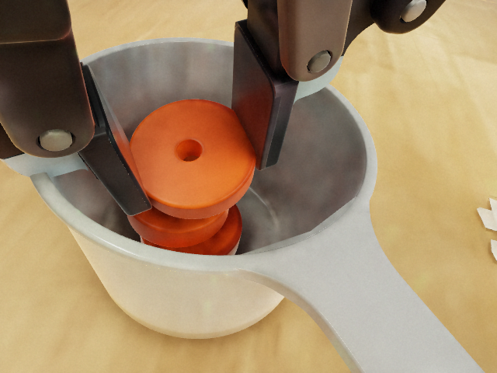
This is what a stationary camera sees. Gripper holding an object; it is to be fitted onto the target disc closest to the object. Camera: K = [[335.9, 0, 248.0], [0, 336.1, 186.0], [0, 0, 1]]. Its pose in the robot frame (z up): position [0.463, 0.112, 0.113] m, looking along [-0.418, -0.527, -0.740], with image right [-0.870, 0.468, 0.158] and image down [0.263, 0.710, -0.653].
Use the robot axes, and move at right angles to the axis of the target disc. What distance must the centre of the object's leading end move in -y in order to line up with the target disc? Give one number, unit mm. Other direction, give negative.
3.9
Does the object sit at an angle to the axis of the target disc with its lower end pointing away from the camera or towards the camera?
Away
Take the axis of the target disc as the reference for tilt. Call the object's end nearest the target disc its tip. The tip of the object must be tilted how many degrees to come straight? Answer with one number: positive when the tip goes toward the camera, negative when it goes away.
+17°
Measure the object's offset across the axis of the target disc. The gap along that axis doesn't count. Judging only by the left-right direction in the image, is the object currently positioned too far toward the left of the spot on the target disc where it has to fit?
No
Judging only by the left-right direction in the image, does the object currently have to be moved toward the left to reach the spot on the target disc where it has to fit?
Yes
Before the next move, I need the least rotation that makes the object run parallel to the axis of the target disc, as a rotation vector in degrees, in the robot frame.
[13, -13, 0]
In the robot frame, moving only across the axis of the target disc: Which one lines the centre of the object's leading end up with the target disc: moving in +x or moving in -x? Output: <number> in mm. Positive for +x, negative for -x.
4.1
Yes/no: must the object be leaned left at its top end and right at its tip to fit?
no
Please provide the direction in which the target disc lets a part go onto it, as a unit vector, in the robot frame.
[0.00, 0.00, -1.00]
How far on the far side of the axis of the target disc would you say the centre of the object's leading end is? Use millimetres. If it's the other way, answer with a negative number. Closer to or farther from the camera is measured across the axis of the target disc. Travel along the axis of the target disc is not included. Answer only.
-2.0
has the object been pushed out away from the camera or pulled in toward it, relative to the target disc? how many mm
pulled in toward the camera, 2.0 mm
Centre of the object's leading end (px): (195, 164)
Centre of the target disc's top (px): (179, 186)
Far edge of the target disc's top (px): (180, 149)
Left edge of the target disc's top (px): (122, 184)
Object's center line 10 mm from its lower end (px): (193, 148)
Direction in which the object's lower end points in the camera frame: [-0.06, 0.41, 0.91]
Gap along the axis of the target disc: 13.1 mm
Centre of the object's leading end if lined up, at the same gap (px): (179, 159)
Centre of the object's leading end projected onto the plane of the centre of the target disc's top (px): (194, 191)
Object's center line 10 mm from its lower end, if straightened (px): (197, 140)
